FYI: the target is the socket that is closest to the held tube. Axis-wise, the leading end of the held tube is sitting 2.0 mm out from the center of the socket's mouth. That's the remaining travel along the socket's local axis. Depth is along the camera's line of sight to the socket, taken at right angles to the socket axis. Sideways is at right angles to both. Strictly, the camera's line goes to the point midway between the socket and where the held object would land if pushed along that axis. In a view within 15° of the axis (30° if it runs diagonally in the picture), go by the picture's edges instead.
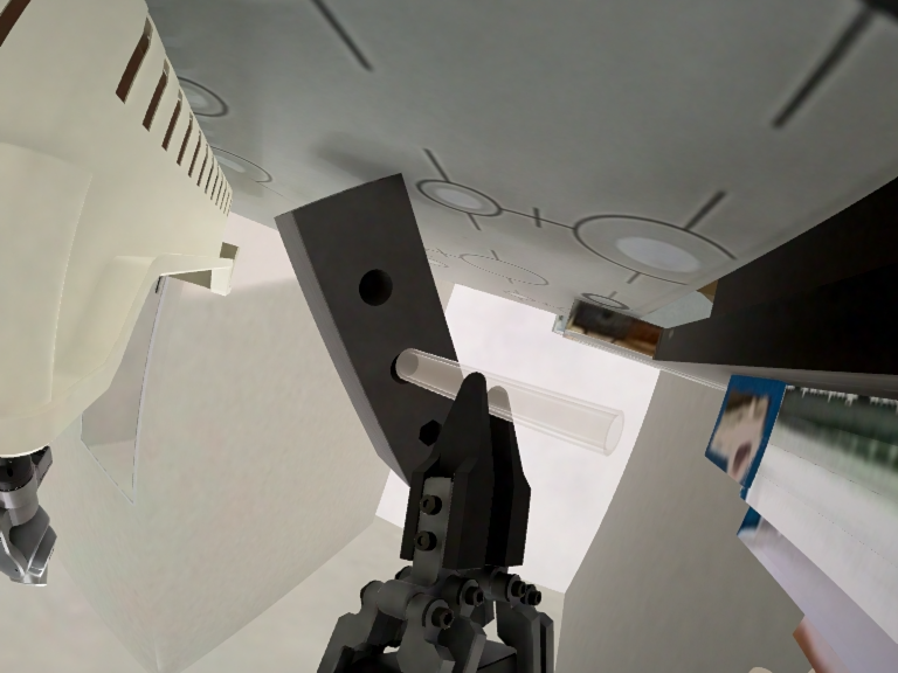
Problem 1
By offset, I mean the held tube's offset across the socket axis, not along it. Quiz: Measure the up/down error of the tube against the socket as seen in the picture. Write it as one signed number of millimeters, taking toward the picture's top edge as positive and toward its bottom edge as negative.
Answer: +2.0 mm
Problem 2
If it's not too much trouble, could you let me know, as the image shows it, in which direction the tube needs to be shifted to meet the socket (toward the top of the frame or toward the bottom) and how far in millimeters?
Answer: Toward the bottom of the frame, 2.0 mm
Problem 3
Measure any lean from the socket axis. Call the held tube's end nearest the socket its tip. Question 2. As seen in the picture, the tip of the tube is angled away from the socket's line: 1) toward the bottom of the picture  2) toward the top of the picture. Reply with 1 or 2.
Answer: 1
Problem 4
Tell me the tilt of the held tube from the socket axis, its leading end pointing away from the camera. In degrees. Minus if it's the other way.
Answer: -5
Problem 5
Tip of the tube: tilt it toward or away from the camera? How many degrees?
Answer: Away, 5°
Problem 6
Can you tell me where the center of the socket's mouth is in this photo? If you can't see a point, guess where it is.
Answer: (405, 367)
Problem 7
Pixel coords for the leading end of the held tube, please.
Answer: (408, 364)
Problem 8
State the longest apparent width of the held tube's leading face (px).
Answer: 32
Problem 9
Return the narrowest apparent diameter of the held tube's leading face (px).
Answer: 24
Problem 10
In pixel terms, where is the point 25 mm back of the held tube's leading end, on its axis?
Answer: (451, 379)
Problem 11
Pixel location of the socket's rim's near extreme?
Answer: (392, 360)
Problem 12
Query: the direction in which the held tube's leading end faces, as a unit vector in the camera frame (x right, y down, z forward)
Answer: [-0.68, -0.16, 0.72]
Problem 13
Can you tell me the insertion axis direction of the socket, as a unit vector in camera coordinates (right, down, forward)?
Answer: [-0.57, -0.22, 0.79]
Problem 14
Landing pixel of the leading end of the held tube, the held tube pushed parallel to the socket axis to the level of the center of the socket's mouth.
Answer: (406, 362)
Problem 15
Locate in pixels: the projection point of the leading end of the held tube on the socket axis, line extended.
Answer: (407, 369)
